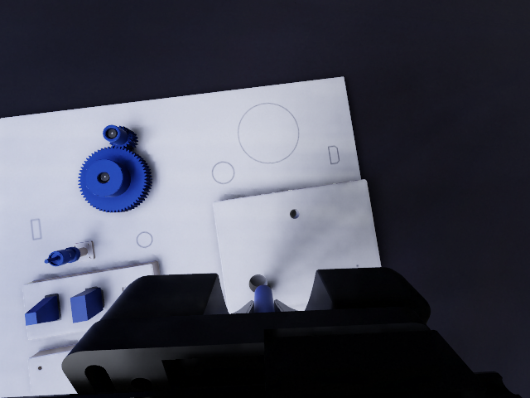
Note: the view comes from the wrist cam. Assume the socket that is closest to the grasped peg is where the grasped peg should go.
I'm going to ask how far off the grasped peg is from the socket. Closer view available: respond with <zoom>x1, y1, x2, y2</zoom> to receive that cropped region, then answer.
<zoom>230, 240, 330, 340</zoom>
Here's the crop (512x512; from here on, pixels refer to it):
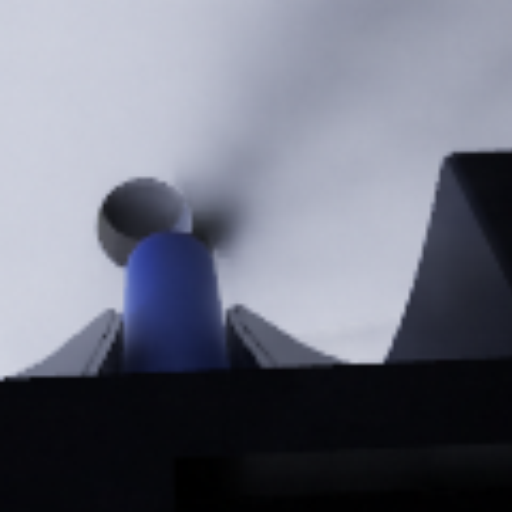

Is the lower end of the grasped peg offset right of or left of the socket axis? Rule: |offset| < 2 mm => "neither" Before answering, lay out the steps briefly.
Leading end at (170, 275), socket at (143, 225)
Gap along the axis ≈ 7.1 mm
Pushed straight in, it lands at (169, 257)
Its miss has a component of 24.2 px right
Scale that way ≈ 5.57 px/mm
Offset = 24.2 / 5.57 = 4.3 mm
Answer: Right

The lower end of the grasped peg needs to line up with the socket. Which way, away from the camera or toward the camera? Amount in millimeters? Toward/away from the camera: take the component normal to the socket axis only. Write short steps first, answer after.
Leading end at (170, 275), socket at (143, 225)
Gap along the axis ≈ 7.1 mm
Pushed straight in, it lands at (169, 257)
Its miss has a component of 33.6 px away from the camera
Scale that way ≈ 5.6 px/mm
Offset = 33.6 / 5.6 = 6.0 mm
Answer: Toward, 6.0 mm

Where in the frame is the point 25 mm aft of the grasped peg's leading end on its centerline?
(174, 352)

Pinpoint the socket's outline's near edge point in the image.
(141, 177)

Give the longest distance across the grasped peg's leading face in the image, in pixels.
93 px

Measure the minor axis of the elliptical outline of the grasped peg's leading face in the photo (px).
90 px

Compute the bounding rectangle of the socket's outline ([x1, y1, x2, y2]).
[97, 178, 190, 272]

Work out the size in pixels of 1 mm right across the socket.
5.6

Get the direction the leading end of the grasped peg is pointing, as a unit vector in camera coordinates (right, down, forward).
[-0.03, 0.04, 1.00]

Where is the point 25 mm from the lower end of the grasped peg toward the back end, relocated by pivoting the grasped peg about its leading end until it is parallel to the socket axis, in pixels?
(176, 353)
